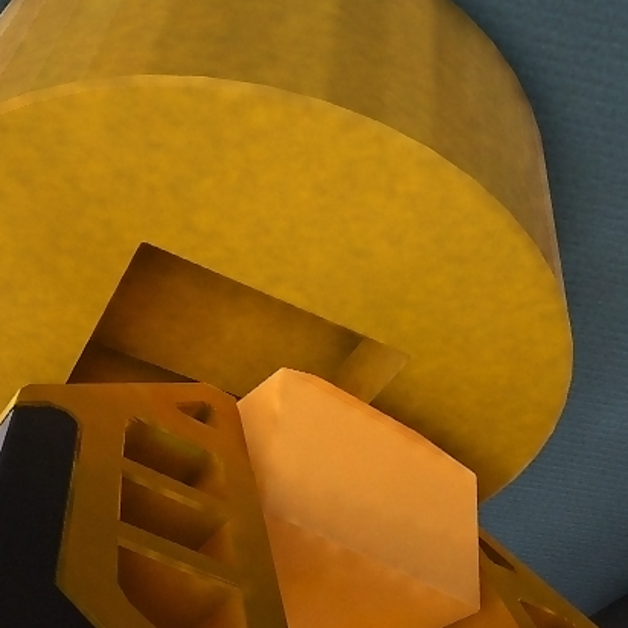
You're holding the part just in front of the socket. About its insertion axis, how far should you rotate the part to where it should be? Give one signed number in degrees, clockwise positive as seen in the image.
-10.4°
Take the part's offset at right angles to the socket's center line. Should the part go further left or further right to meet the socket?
left
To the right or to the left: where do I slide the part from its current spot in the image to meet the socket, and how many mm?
To the left, 13 mm
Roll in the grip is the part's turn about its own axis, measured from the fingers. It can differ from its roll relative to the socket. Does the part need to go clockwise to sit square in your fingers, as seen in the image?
No
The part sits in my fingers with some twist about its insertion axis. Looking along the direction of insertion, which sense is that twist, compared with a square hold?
Clockwise
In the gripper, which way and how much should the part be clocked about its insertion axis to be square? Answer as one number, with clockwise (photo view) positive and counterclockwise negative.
-2.7°
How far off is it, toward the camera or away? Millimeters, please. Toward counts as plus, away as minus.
-6 mm
